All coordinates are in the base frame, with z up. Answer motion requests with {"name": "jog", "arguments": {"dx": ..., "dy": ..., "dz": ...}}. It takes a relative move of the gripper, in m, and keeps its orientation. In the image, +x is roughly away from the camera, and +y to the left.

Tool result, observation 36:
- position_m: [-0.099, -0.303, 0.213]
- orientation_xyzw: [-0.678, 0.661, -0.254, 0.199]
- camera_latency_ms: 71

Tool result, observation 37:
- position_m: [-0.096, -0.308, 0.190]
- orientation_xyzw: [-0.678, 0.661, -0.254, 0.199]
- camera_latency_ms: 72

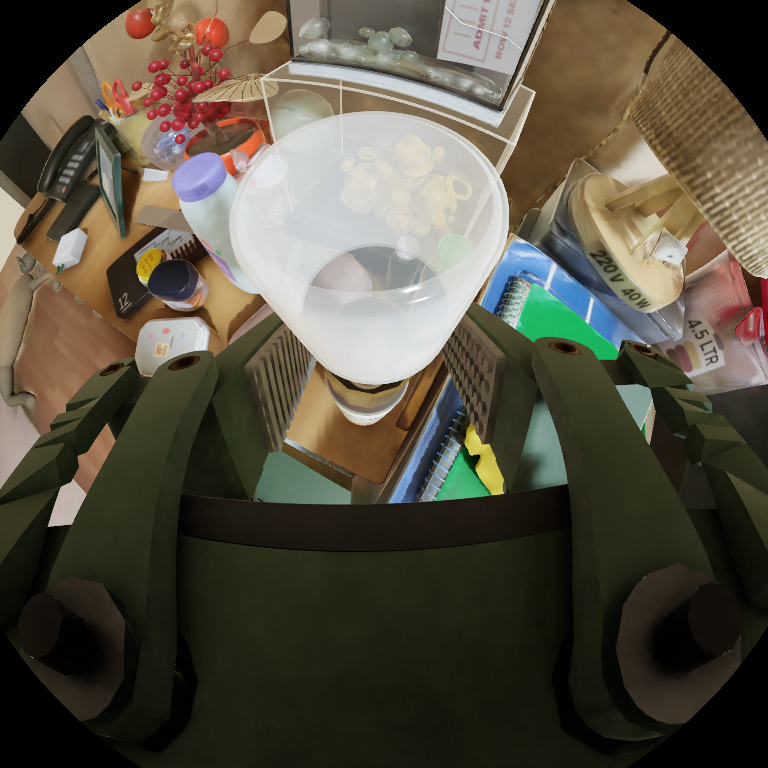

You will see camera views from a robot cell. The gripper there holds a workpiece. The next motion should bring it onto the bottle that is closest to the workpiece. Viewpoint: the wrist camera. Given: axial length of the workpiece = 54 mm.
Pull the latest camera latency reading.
72 ms
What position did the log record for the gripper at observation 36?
[-0.099, -0.303, 0.213]
